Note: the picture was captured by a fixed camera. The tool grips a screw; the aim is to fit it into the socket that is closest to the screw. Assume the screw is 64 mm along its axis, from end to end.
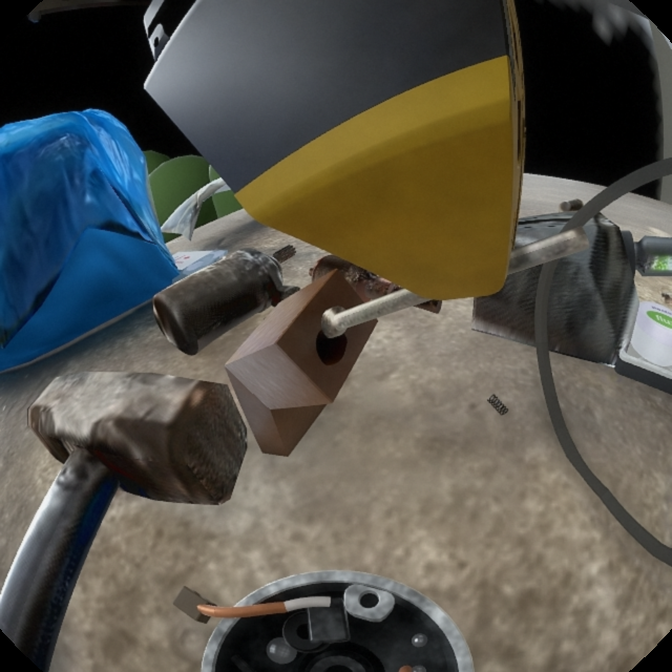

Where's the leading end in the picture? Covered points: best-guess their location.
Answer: [331, 322]
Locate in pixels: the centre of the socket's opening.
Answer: [331, 344]
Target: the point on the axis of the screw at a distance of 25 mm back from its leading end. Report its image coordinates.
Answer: [406, 296]
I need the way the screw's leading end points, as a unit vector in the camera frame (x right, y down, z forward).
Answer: [-0.66, 0.20, 0.72]
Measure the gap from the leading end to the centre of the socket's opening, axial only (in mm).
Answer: 3.3
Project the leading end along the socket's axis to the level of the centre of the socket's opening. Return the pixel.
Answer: [323, 325]
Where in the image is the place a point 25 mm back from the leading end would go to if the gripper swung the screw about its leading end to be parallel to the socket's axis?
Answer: [405, 292]
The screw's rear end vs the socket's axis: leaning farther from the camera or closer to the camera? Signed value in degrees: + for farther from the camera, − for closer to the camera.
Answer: -1
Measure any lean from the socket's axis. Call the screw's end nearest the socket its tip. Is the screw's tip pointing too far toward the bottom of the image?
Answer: No
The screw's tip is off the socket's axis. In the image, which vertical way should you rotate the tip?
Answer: Down
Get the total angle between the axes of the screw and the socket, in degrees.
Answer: 2
